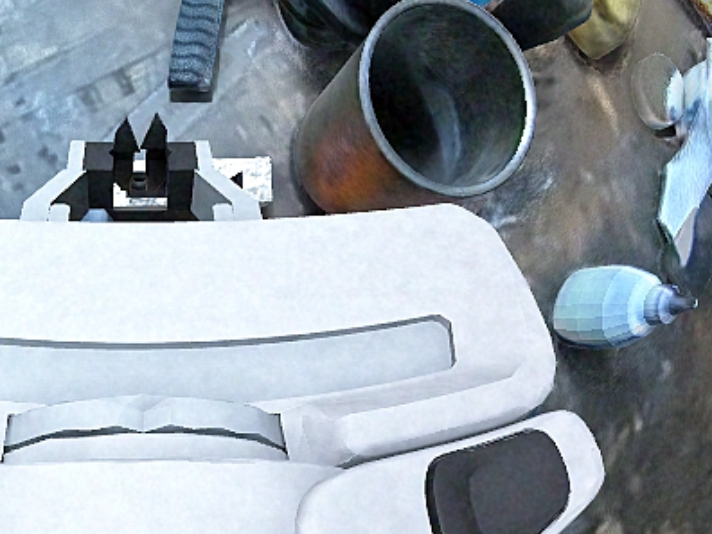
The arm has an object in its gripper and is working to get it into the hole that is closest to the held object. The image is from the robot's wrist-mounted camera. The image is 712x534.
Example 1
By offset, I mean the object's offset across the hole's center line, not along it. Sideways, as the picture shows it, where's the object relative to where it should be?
Too far left

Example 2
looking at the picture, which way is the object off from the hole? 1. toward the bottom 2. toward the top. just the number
1

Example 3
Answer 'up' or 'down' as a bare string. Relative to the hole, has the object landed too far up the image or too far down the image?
down

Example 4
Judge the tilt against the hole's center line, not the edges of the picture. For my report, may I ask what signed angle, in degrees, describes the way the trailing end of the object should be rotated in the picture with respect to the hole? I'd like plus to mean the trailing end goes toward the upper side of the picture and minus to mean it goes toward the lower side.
-3°

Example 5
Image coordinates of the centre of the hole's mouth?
(151, 184)

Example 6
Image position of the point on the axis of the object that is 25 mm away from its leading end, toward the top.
(138, 175)

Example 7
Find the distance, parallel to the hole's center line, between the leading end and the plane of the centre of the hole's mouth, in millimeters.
Can't tell exactly when looking along the axis: about 0 to 15 mm. A look from the side would help.

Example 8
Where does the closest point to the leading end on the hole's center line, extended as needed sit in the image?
(150, 182)

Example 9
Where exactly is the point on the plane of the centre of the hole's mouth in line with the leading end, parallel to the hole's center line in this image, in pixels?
(139, 188)
